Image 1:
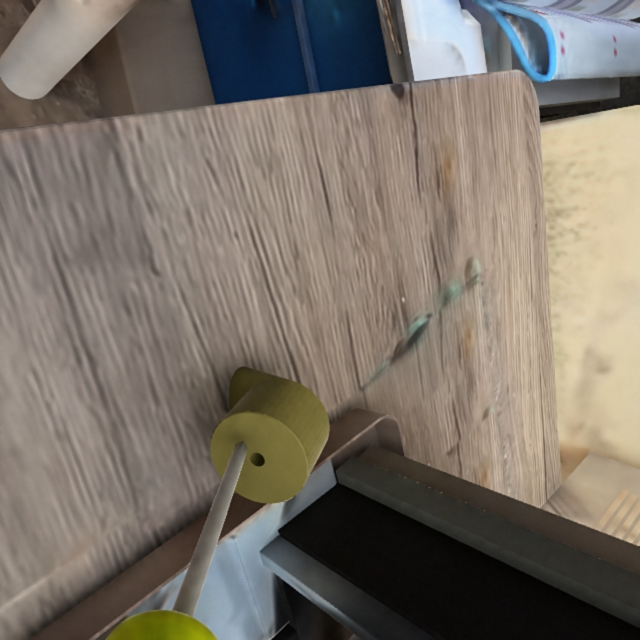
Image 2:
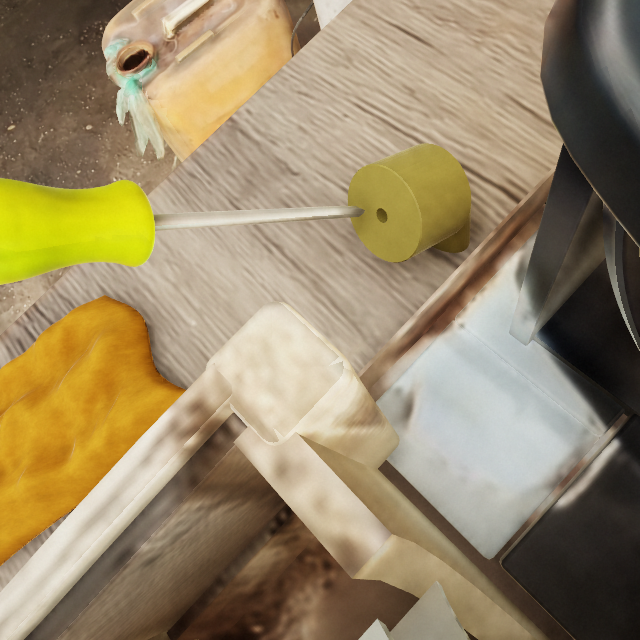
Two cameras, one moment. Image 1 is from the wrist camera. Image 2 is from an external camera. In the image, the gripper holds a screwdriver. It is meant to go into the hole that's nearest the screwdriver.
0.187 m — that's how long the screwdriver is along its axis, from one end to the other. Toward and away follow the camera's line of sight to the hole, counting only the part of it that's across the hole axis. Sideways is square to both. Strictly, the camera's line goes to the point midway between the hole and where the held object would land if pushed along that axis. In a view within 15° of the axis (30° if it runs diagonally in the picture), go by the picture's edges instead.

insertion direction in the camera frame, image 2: [0.76, -0.43, 0.49]
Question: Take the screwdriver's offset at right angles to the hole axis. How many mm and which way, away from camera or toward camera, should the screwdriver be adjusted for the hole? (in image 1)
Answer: 3.7 mm away from the camera.
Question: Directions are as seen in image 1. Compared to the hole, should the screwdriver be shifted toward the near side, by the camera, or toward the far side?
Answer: Toward the far side, 3.7 mm.
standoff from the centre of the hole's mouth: 1.2 mm
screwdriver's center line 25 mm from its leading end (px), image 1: [232, 474]
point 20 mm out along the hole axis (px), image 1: [235, 491]
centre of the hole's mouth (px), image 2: [381, 215]
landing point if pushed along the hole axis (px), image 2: [365, 209]
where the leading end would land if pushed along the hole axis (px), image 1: [244, 440]
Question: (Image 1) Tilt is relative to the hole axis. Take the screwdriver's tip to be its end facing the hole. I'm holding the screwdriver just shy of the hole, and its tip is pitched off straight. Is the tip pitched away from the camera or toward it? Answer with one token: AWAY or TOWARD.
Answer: AWAY
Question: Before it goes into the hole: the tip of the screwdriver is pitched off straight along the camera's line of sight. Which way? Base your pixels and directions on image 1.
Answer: Away from the lens
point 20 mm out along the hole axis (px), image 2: [345, 232]
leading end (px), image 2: [363, 210]
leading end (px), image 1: [243, 442]
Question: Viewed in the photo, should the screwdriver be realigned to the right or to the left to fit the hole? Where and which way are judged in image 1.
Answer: Right
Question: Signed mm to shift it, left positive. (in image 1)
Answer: -8.4 mm
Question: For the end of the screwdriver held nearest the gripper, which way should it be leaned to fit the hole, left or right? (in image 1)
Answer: left
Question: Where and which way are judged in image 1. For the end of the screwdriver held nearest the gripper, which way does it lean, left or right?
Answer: right
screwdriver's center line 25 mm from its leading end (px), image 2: [320, 213]
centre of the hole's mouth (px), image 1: [257, 459]
